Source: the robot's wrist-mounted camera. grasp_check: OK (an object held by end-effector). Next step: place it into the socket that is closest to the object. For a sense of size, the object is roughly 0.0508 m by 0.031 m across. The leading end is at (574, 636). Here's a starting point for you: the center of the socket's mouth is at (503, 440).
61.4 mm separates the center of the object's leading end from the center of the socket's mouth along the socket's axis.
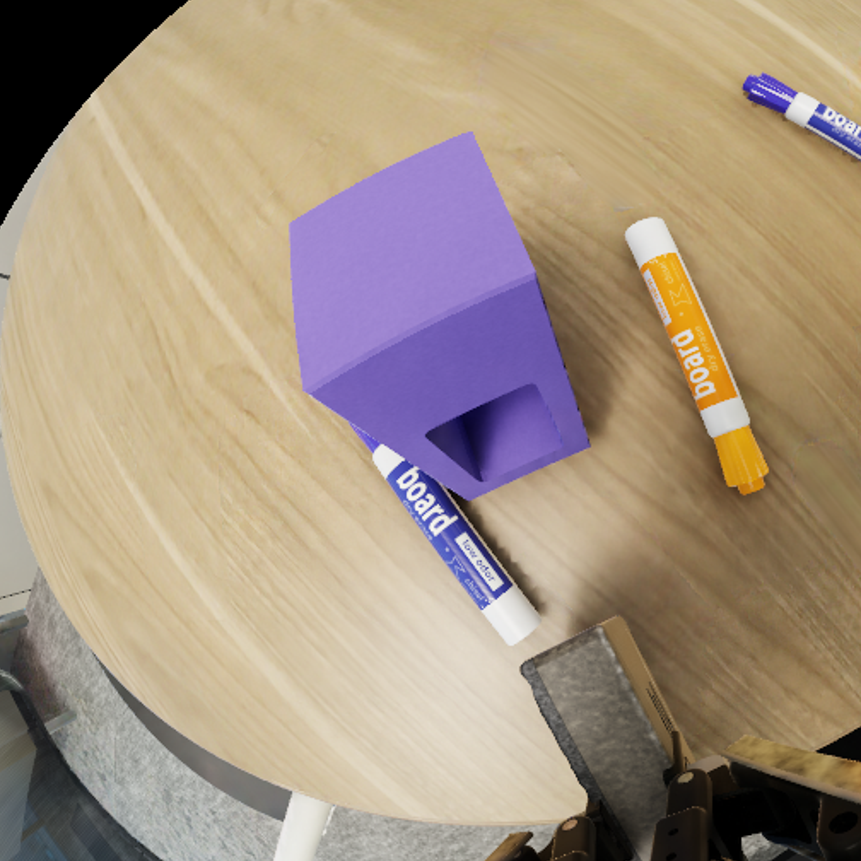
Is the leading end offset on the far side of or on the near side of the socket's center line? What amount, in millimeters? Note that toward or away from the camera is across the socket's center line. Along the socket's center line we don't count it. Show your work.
Leading end at (574, 636), socket at (503, 440)
Gap along the axis ≈ 61.4 mm
Pushed straight in, it lands at (511, 478)
Its miss has a component of 38.2 px to the far side
Scale that way ≈ 1.1 px/mm
Offset = 38.2 / 1.1 = 34.7 mm
=> 34.7 mm to the far side

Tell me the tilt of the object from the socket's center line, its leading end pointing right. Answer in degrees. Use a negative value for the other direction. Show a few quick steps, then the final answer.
Leading end at (574, 636)
50 mm back along its center line: (638, 761)
If it were straight, that would be at (631, 765)
The difference has a component of 8.3 px right
At about 2.81 px/mm, that's 8.3 / 2.81 = 3.0 mm
Its tail end leans asin(3.0 / 50) = 3° that way, so its leading end points left
=> -3

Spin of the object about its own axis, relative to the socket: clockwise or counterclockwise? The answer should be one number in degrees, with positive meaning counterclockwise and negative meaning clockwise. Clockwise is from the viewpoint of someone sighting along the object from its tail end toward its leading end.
5

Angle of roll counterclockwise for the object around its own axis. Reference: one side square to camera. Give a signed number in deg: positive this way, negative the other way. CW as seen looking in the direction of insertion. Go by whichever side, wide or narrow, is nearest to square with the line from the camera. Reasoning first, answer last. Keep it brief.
Across its leading end, its midline runs from (538, 653) to (611, 617)
Square to the camera, that would run from (536, 654) to (612, 617)
So it's rolled about 13° counterclockwise
=> 13

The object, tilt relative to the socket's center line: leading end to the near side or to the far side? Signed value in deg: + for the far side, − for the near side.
-1

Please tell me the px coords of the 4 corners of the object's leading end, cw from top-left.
(516, 664), (555, 645), (620, 613), (600, 623)

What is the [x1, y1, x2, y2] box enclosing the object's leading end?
[516, 613, 620, 664]

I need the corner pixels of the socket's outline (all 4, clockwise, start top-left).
(420, 434), (535, 380), (566, 446), (481, 484)

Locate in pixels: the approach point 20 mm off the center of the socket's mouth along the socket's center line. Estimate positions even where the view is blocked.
(525, 498)

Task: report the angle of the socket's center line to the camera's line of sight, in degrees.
66
